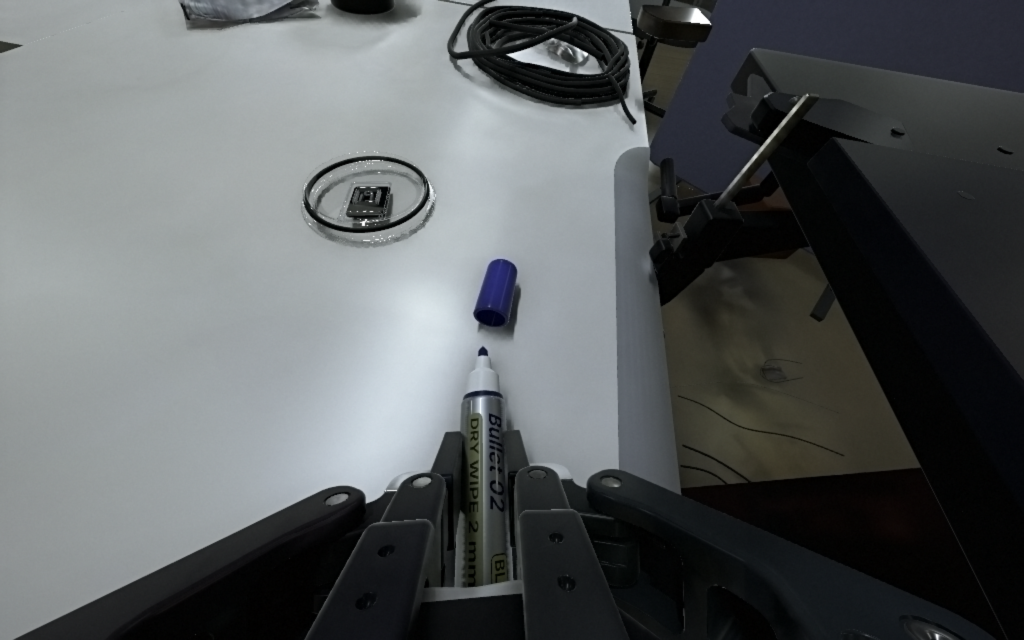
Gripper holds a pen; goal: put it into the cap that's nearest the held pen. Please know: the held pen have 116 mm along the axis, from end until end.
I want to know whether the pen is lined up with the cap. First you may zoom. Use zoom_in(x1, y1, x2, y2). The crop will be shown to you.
zoom_in(420, 270, 570, 420)
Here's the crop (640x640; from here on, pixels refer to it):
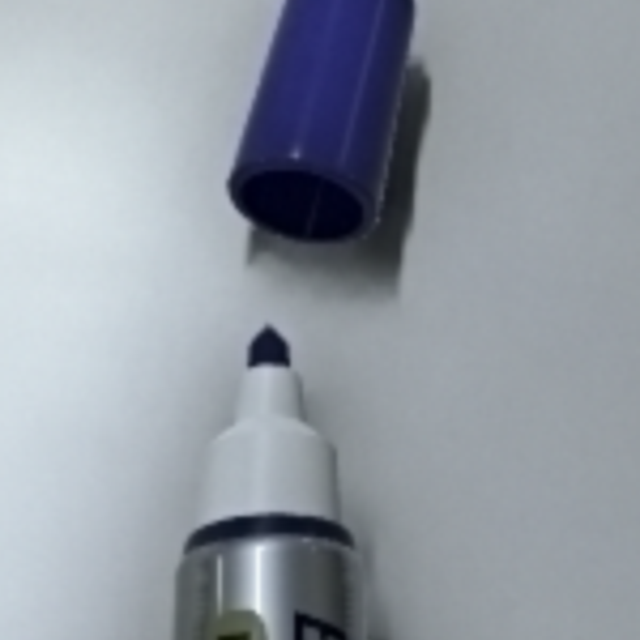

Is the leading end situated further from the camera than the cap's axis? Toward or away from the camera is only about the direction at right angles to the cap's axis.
No

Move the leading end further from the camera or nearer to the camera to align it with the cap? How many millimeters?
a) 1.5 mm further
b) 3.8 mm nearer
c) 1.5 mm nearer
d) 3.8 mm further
d
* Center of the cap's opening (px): (301, 205)
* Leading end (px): (268, 321)
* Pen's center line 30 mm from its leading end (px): (269, 589)
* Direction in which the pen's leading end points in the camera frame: [-0.06, -0.85, 0.53]
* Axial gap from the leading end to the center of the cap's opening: 18.2 mm
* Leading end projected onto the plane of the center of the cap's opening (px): (301, 188)
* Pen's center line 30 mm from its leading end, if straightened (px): (202, 584)
